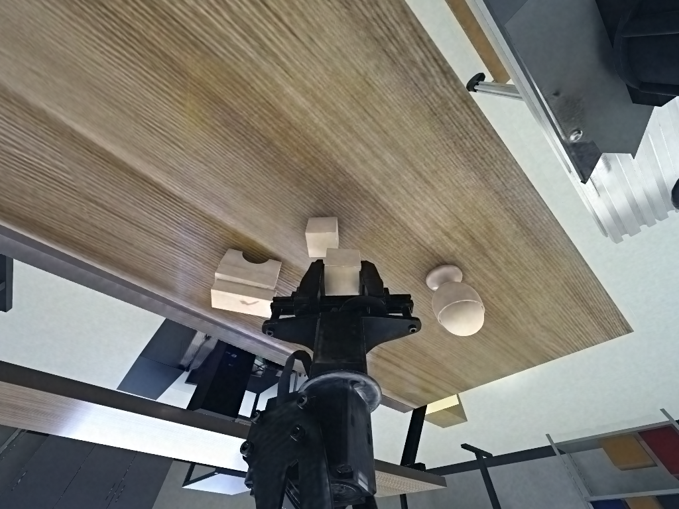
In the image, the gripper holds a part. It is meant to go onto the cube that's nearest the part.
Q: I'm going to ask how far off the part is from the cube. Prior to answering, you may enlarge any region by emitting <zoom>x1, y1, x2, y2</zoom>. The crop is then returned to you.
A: <zoom>300, 200, 410, 310</zoom>
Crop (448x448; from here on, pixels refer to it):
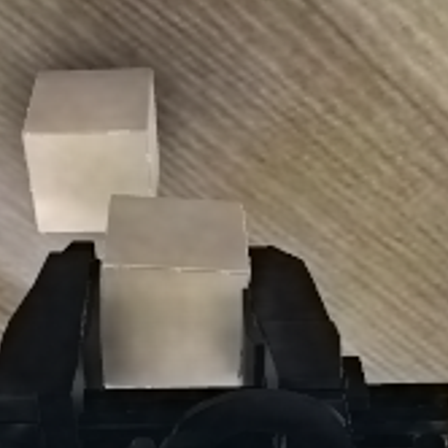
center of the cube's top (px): [90, 184]
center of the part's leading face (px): [172, 253]
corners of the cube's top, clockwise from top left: [20, 134], [148, 130], [155, 231], [37, 234]
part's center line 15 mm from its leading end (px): [172, 289]
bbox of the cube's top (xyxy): [20, 130, 155, 234]
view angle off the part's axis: 31°
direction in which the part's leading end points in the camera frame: [0.02, -0.48, 0.88]
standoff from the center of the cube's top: 22 mm
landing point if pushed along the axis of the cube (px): [173, 196]
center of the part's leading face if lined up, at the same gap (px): [83, 241]
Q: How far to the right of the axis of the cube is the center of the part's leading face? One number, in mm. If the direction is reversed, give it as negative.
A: 20
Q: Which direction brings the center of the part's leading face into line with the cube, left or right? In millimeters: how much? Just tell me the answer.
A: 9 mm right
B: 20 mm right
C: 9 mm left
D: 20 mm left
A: D
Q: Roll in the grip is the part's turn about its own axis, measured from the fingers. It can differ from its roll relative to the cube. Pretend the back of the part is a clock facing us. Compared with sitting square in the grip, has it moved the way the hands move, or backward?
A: It has moved the way the hands move, 5°.
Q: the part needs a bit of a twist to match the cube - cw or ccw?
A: ccw
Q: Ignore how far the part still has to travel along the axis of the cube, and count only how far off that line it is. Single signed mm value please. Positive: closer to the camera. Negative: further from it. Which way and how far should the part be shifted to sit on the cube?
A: 2
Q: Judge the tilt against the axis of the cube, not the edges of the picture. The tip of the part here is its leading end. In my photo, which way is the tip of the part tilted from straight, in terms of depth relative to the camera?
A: Away from the camera
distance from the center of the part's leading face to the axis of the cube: 20 mm
